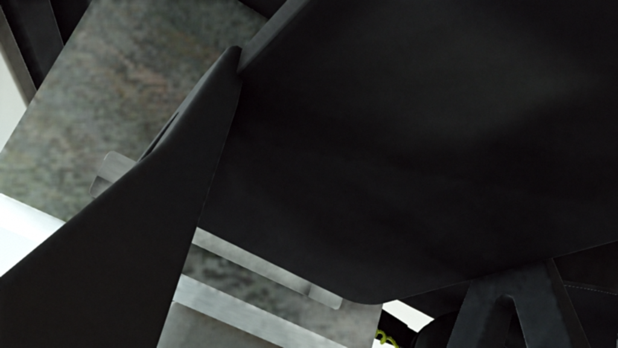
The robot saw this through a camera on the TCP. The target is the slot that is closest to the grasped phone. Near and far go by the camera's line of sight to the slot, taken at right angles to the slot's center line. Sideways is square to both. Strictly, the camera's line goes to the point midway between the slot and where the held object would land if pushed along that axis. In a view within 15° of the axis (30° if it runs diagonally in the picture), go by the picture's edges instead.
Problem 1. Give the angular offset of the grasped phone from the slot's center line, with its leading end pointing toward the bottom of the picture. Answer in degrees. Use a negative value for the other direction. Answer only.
1
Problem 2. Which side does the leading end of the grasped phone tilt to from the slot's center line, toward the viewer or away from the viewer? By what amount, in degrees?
6° toward
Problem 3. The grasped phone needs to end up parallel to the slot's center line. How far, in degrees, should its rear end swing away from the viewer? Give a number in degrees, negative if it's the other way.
-6
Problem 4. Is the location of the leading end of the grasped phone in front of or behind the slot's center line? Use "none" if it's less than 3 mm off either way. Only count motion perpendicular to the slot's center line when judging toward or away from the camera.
none
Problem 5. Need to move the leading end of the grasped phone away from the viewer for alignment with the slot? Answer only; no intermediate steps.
no
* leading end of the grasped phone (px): (257, 241)
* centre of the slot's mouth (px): (230, 234)
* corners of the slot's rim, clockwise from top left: (109, 148), (351, 268), (338, 311), (86, 193)
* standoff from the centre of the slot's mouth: 12.7 mm
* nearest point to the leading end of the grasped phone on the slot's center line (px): (247, 225)
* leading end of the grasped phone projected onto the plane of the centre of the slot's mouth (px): (240, 249)
